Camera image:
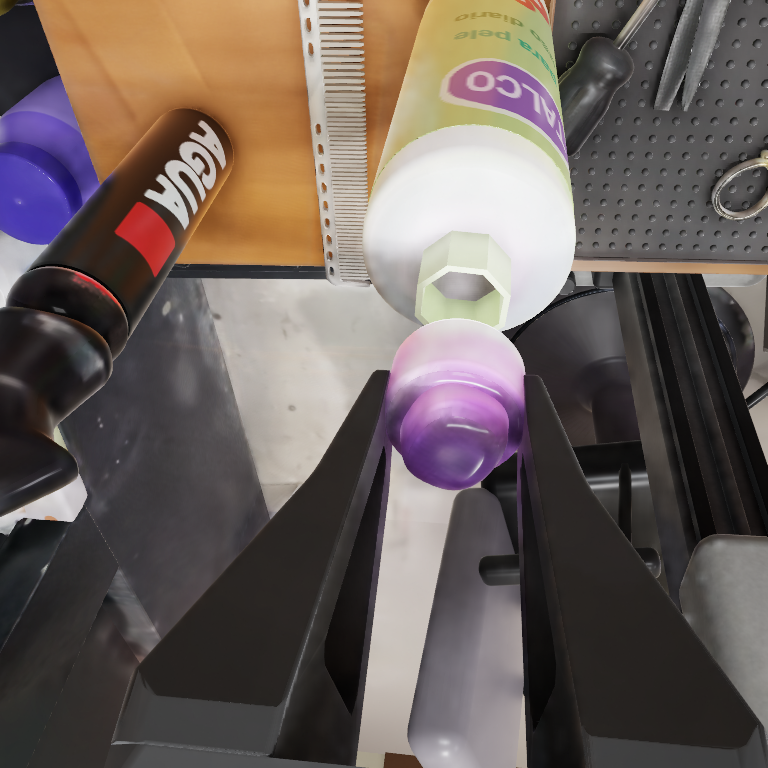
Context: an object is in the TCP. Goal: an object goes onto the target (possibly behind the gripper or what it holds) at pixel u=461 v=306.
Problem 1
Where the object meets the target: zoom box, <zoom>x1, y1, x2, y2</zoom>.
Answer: <zoom>300, 180, 660, 540</zoom>
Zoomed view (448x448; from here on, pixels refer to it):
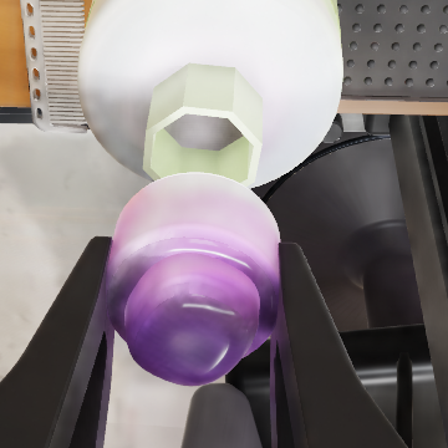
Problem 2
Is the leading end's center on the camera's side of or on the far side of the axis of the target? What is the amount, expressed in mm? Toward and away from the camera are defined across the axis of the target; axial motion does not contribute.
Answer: far side, 2.6 mm
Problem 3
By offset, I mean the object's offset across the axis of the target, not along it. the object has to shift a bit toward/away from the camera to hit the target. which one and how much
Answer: toward, 2.6 mm
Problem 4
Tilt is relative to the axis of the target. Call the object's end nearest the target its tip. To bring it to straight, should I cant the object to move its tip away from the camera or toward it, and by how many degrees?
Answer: Tip toward the camera, 7°
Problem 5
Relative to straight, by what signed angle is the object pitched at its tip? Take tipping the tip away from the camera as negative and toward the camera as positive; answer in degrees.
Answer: -7°
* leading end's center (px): (196, 240)
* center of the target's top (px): (201, 157)
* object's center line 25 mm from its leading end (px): (187, 338)
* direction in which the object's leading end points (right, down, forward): [0.14, -0.58, 0.80]
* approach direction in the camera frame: [0.13, -0.68, 0.72]
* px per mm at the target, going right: 5.5
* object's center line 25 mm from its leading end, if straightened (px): (187, 354)
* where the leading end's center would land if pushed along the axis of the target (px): (202, 168)
